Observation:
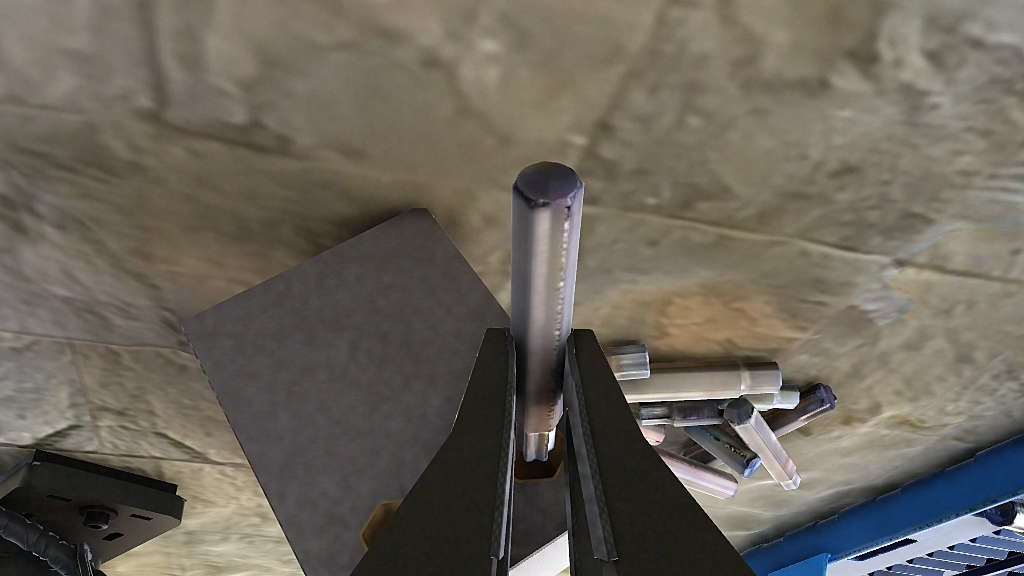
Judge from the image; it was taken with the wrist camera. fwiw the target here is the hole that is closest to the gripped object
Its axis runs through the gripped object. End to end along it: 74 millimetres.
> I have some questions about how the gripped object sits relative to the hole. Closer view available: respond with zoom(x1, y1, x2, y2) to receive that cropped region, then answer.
zoom(410, 300, 620, 510)
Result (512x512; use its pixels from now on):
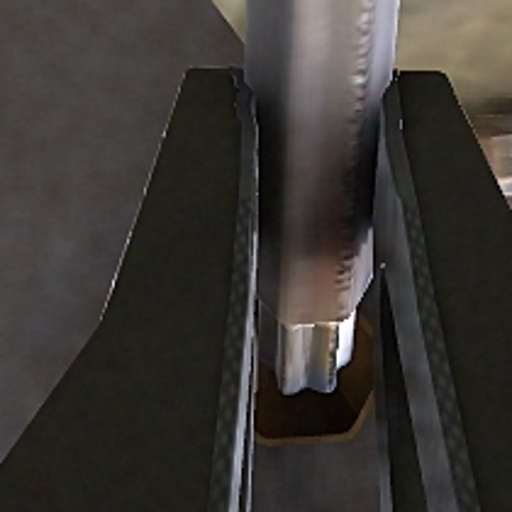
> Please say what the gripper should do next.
Swing the gripped object's rear end 9° closer to the camera, pivoting on its leading end. Then push it straight in.
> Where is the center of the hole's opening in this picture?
(301, 366)
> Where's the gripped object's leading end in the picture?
(304, 361)
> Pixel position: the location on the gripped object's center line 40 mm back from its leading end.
(319, 68)
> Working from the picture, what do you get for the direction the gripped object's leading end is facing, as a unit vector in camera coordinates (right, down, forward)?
[-0.01, 0.68, 0.73]
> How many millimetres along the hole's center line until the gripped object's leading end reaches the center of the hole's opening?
1 mm
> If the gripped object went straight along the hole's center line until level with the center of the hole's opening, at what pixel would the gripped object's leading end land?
(304, 367)
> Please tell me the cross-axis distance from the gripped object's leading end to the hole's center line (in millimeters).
0 mm
